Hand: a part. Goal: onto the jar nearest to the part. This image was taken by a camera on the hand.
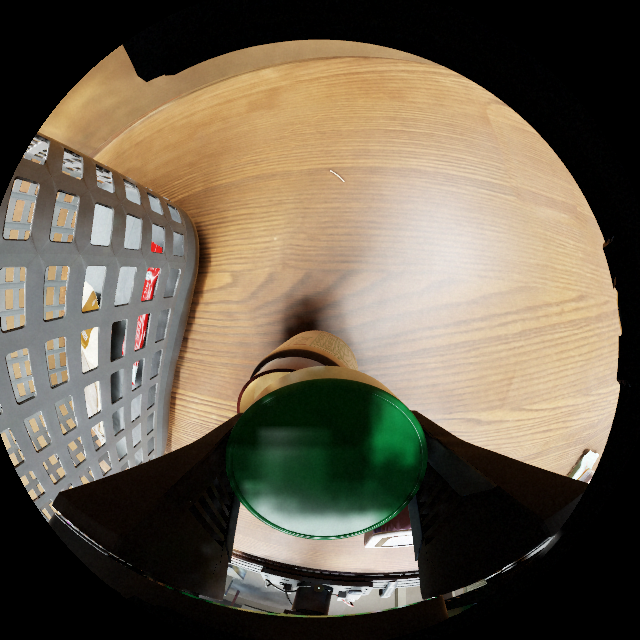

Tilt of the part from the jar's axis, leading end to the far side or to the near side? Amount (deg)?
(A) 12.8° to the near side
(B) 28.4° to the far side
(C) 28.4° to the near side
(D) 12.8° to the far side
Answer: D
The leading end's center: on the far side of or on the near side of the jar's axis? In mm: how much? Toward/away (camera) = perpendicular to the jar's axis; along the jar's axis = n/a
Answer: 11 mm to the near side
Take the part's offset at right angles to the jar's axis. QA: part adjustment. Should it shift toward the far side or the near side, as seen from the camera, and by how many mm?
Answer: Far side, 11 mm
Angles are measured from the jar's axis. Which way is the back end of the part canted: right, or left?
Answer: It's canted right.
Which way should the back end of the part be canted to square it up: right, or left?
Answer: It should be canted left.
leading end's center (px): (326, 448)
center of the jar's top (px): (290, 423)
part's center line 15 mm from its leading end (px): (327, 469)
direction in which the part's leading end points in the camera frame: [-0.01, 0.04, 1.00]
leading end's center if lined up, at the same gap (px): (275, 451)
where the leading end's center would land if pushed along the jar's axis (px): (332, 419)
